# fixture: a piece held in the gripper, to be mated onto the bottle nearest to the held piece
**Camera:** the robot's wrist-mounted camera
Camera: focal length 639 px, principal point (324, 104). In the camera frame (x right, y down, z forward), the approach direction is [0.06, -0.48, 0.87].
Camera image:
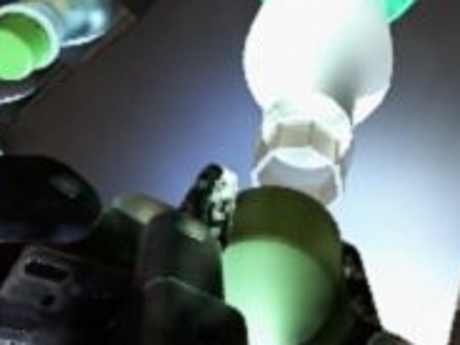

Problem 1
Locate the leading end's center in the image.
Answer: (275, 242)
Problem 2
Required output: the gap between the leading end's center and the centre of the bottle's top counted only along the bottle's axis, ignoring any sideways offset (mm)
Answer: 20.5 mm
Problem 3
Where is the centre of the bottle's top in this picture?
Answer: (297, 185)
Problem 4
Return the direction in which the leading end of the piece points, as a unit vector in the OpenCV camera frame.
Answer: [0.05, -0.42, 0.91]
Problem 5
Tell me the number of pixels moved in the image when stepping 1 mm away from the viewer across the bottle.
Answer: 3.5
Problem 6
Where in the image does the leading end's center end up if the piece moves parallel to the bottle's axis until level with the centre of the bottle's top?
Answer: (286, 183)
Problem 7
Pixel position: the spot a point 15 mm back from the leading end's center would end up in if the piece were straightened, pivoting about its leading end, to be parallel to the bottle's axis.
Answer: (264, 296)
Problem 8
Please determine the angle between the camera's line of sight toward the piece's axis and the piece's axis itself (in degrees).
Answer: 37°
